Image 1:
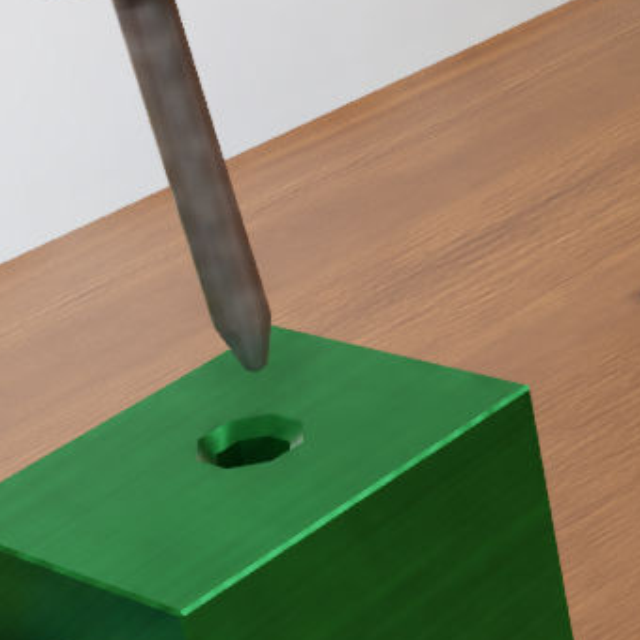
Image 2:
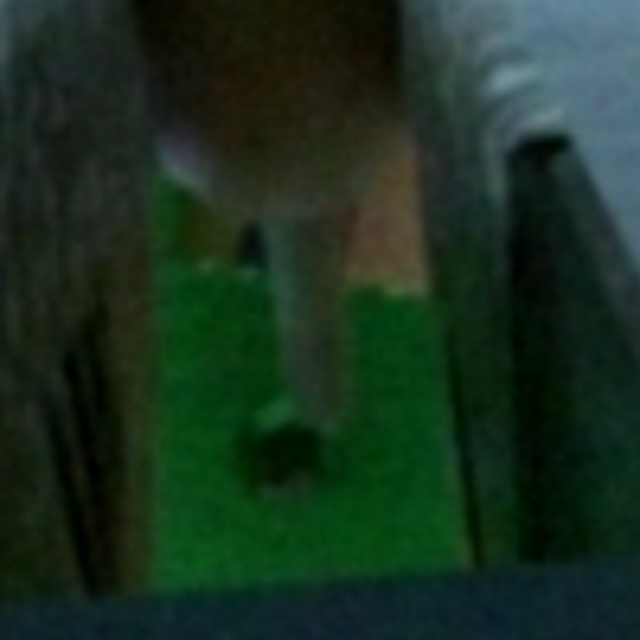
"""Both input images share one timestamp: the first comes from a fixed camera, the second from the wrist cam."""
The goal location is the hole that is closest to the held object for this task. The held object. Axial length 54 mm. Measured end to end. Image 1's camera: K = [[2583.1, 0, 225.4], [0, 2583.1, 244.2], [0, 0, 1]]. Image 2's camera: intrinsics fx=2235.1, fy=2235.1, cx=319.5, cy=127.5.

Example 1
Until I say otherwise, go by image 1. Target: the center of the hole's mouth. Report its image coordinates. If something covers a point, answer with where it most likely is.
(249, 440)
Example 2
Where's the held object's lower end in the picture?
(257, 368)
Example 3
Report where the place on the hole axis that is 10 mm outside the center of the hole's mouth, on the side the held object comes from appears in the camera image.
(223, 319)
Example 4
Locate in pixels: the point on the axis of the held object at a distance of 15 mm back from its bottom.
(199, 182)
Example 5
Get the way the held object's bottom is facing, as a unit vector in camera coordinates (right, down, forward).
[0.28, 0.92, 0.28]
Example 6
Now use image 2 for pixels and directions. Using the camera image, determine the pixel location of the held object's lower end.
(324, 422)
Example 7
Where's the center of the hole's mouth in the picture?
(288, 454)
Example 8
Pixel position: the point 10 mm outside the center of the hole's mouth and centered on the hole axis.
(274, 391)
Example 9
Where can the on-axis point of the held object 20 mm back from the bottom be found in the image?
(302, 248)
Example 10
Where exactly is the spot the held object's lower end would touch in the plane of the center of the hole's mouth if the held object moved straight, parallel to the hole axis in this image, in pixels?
(330, 450)
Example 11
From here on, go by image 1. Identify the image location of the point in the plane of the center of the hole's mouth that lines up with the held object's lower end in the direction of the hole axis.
(269, 422)
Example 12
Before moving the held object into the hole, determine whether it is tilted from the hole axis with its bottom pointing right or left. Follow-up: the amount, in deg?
5 deg right
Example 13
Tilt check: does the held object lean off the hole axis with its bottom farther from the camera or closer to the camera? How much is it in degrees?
5 deg closer
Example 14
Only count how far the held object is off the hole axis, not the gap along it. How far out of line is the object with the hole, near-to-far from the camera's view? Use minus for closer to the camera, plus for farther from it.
+2 mm
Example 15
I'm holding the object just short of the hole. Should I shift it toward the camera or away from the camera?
I should shift it toward the camera.
